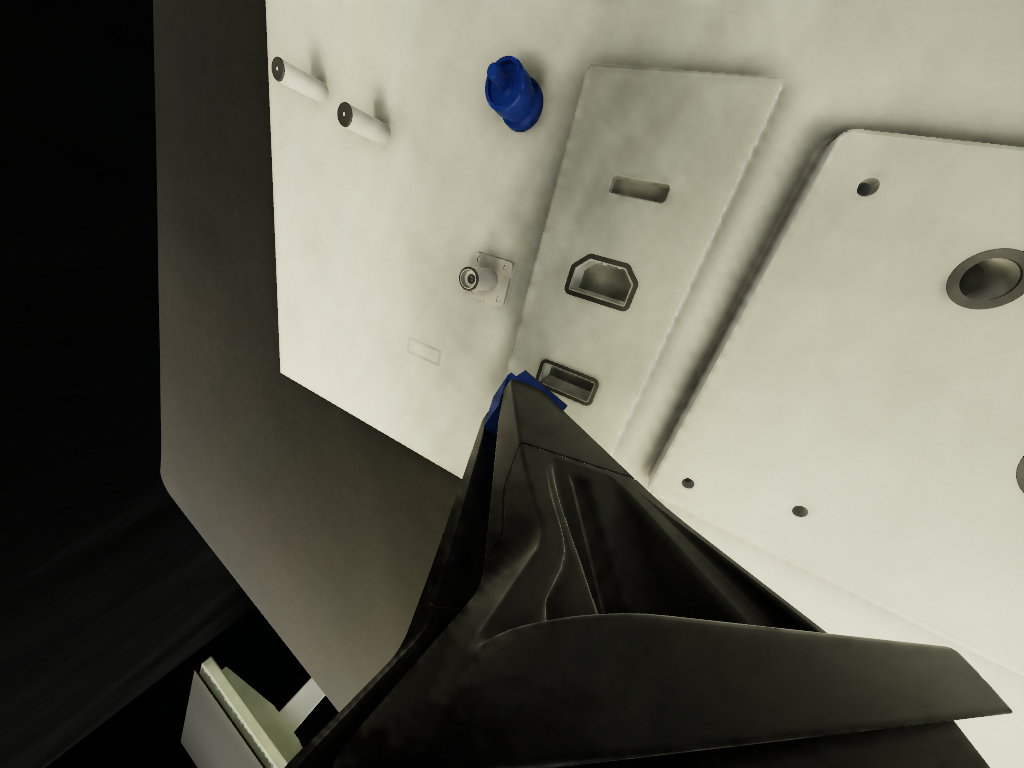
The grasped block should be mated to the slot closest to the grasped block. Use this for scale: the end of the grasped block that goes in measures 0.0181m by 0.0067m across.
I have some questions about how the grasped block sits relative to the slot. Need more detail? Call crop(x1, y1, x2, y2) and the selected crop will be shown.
crop(500, 310, 610, 420)
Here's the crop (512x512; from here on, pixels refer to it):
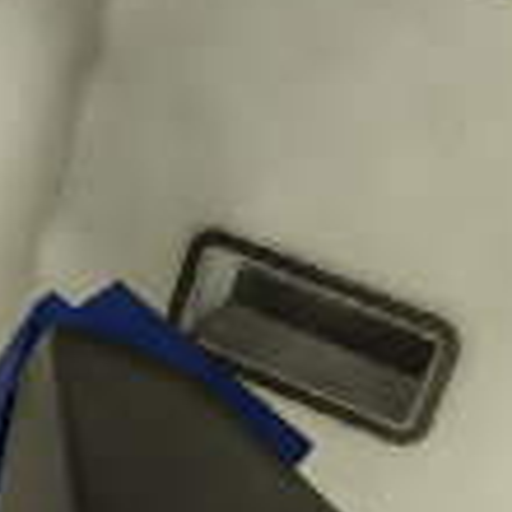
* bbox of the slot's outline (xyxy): [183, 248, 438, 426]
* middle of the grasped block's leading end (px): [190, 393]
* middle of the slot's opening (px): [306, 336]
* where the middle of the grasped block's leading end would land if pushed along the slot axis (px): [265, 332]
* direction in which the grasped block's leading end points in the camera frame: [0.46, -0.32, 0.83]
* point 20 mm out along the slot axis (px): [220, 412]
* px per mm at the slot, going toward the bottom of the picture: 12.0
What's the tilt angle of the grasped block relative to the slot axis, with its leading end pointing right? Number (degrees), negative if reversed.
1
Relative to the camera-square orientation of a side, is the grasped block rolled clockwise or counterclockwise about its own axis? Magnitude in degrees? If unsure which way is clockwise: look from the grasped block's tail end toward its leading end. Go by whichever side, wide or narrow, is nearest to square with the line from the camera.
counterclockwise, 9°
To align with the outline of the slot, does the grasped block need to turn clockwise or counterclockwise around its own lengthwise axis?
counterclockwise
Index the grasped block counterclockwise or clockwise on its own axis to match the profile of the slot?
counterclockwise
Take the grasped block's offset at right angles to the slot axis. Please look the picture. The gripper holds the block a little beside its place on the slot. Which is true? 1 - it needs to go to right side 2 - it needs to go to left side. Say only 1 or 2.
1
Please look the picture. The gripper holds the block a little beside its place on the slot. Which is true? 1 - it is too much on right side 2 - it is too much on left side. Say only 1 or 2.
2
